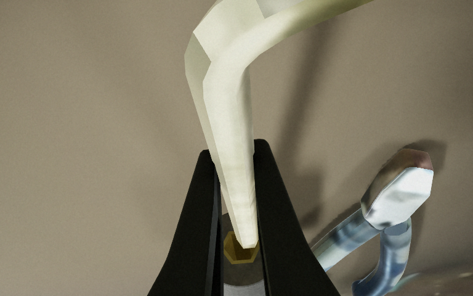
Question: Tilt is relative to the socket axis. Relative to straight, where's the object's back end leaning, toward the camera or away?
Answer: It's leaning toward the camera.
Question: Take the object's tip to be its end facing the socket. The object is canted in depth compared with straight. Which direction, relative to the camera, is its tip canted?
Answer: Away from the camera
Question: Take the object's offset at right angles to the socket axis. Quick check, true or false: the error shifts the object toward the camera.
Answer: False
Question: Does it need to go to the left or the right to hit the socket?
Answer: left
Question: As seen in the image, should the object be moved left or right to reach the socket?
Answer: Left
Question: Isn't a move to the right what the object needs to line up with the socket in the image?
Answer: No
